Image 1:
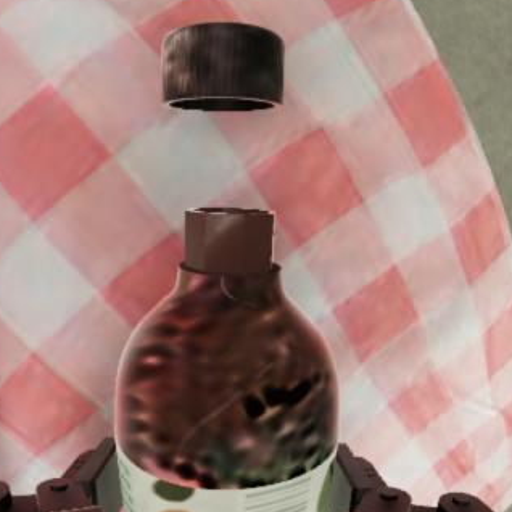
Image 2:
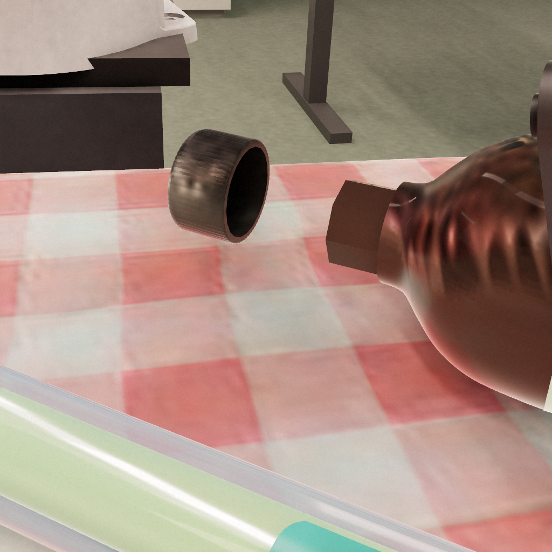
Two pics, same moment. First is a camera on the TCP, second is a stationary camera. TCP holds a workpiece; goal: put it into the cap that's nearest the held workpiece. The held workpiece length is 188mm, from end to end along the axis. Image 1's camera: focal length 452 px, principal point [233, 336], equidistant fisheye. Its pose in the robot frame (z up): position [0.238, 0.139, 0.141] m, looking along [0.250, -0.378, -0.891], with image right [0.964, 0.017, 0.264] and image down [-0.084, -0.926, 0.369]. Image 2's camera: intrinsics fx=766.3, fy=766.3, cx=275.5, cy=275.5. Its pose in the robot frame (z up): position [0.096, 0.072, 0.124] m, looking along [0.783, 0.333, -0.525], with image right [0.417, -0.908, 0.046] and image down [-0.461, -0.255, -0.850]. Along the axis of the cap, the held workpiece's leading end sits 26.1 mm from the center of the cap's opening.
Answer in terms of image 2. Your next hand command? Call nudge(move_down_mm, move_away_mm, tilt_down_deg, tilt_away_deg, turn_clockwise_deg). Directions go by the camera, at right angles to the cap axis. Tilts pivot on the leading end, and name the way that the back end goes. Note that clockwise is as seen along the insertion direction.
nudge(-1.4, -4.9, 1, 2, 0)
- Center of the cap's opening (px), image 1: [222, 105]
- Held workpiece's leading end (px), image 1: [231, 210]
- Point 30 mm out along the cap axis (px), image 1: [220, 227]
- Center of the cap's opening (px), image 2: [247, 192]
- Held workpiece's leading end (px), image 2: [342, 221]
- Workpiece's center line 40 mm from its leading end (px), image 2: [495, 255]
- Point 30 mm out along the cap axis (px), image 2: [353, 217]
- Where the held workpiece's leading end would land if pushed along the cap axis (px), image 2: [253, 199]
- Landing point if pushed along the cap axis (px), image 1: [233, 107]
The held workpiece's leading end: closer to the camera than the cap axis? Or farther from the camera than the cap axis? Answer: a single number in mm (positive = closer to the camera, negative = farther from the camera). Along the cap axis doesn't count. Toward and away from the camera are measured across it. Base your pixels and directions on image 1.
-4.4
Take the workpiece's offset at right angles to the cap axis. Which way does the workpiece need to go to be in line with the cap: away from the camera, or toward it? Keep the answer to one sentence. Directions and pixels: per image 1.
It needs to go toward the camera.
